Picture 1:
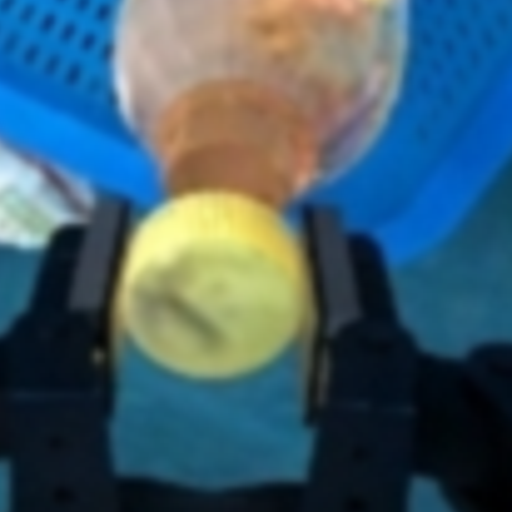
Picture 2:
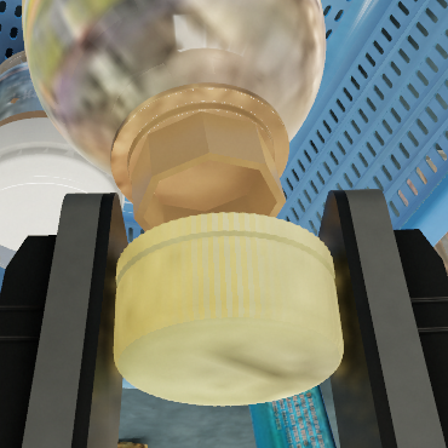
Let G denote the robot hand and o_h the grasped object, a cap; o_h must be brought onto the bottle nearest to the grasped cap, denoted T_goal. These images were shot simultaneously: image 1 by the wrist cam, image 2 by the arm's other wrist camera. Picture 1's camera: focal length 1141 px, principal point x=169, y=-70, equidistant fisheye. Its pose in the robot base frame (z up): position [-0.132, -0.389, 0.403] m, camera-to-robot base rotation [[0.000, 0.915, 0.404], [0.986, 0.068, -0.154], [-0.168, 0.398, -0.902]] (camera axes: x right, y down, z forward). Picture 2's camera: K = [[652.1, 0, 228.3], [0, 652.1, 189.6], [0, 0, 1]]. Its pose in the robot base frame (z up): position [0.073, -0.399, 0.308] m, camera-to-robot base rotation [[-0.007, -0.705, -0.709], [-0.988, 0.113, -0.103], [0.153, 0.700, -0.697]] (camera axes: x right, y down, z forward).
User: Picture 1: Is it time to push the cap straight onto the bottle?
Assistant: Not yet. Swing the cap's tail end 6 degrees to the left and 9 degrees further from the camera, pivoting on its leading end. Move the cap 4.5 mm nearer to the camera. Then guide it straight on.
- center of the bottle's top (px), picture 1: x=226, y=189
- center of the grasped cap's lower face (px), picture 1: x=214, y=266
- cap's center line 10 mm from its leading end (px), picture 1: x=213, y=298
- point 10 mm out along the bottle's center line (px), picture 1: x=219, y=222
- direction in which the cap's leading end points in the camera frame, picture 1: [0.04, -0.28, 0.96]
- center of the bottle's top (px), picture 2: x=211, y=209
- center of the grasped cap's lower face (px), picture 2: x=225, y=273
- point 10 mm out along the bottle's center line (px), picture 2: x=220, y=256
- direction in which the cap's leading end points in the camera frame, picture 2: [-0.03, -0.80, 0.60]
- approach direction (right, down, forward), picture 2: [-0.15, -0.70, 0.70]
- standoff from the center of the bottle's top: 16.8 mm
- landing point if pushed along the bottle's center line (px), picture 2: x=209, y=190
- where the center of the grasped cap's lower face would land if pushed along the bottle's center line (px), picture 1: x=226, y=209
